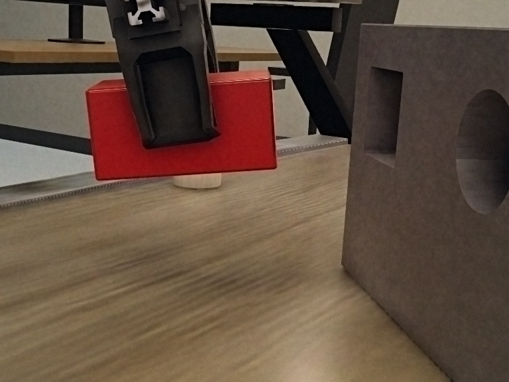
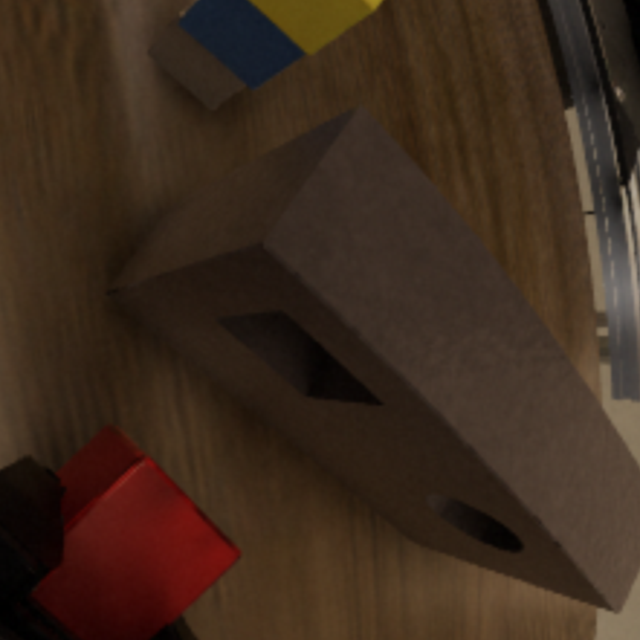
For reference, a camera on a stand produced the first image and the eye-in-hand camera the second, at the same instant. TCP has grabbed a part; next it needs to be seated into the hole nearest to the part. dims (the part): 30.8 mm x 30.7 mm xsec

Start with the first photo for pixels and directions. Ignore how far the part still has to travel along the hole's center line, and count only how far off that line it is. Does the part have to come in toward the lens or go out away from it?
in

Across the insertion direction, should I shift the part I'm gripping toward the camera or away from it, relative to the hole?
I should shift it toward the camera.

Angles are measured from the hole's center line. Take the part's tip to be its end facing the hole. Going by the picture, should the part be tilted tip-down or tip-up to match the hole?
tip-down

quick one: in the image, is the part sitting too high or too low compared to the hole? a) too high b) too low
b

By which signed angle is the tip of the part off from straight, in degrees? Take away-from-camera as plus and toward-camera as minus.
-11°

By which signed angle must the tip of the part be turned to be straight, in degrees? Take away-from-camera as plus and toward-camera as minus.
+11°
